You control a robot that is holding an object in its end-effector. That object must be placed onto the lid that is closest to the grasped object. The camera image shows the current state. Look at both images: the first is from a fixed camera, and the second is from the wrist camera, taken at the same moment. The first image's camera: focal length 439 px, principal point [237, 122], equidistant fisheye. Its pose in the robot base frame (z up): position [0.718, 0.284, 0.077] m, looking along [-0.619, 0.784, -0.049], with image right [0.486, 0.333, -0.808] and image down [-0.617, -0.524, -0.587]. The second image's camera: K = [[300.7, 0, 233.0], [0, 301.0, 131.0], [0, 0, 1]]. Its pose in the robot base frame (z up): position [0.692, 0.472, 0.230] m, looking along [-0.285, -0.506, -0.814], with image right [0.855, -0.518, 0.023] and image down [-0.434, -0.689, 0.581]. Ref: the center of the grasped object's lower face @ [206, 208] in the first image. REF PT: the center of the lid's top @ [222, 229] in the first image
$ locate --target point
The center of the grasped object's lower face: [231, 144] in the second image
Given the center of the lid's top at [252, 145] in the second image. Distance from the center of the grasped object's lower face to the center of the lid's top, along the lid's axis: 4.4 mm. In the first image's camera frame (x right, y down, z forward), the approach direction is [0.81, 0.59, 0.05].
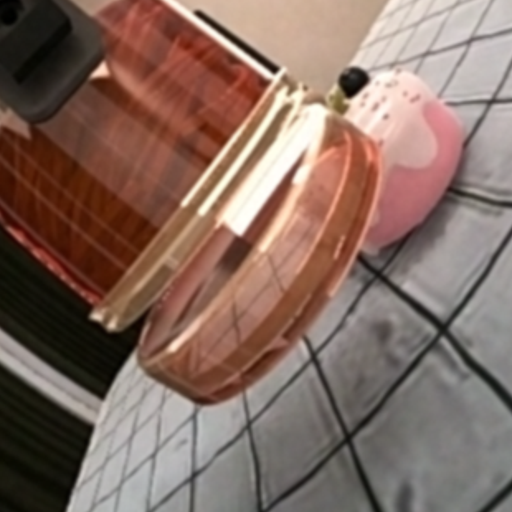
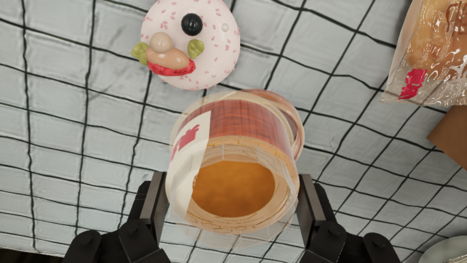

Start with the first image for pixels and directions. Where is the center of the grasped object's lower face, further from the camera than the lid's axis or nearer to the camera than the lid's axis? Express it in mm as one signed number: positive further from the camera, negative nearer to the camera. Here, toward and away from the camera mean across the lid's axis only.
15.6
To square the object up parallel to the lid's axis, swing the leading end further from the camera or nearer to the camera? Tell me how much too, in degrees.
1 deg further
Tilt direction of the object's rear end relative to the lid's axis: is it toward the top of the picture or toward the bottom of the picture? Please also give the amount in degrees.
3 deg up
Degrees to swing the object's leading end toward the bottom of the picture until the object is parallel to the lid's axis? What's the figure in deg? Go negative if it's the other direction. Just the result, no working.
-3
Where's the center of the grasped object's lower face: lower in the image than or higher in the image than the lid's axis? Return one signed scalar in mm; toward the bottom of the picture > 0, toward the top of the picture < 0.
-2.1
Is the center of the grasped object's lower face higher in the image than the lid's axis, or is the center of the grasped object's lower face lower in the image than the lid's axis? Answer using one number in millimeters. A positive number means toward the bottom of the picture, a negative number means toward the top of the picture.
-2.1
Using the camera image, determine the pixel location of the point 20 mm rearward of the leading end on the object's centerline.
[147, 161]
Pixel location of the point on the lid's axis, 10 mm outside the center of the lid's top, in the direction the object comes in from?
[187, 205]
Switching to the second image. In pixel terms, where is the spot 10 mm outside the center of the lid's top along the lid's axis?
[253, 154]
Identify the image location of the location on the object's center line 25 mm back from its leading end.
[232, 168]
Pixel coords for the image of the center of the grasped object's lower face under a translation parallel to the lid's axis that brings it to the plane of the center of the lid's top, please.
[231, 140]
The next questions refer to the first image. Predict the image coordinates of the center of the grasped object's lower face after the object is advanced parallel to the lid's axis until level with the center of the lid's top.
[219, 217]
